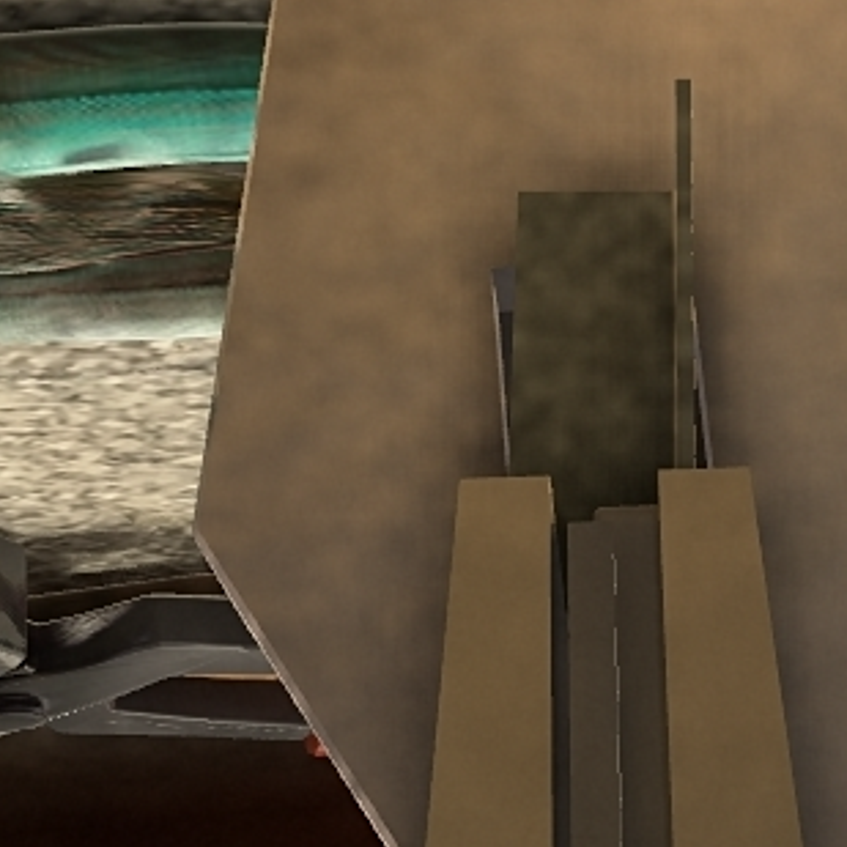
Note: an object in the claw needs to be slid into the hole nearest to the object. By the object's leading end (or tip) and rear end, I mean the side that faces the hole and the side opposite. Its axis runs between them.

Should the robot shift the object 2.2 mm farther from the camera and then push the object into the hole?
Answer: Not yet. That move goes the wrong way. Swing the object's rear end 8.1° closer to the camera, pivoting on its leading end. Roll it 5.8° counterclockwise, as seen from its rear end. Move the object 2.2 mm closer to the camera. Then guide it straight in.

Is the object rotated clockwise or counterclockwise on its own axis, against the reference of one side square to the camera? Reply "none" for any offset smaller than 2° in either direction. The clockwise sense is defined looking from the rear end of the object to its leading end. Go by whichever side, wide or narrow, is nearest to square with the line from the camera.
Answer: clockwise

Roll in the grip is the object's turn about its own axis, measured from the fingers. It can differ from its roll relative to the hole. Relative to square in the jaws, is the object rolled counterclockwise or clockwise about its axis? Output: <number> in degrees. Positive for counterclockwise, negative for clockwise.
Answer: -2.2

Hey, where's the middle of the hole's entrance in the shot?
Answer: (612, 492)

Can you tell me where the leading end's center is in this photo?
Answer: (602, 408)

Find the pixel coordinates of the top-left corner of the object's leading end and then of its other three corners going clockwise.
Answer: (518, 198), (692, 198), (696, 644), (503, 642)

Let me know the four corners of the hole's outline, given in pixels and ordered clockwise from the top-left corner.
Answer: (490, 268), (688, 250), (744, 738), (528, 757)

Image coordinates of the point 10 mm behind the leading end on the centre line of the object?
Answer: (595, 316)

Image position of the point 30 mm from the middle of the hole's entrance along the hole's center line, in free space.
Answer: (597, 298)

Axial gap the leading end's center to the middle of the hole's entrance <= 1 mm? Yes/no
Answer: no

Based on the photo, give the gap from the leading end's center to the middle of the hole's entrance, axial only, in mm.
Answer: 7.5 mm

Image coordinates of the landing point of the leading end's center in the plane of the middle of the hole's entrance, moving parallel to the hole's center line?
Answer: (606, 451)

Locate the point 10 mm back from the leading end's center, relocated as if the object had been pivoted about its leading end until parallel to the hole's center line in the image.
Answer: (597, 344)

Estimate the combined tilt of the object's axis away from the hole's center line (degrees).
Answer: 8.1°
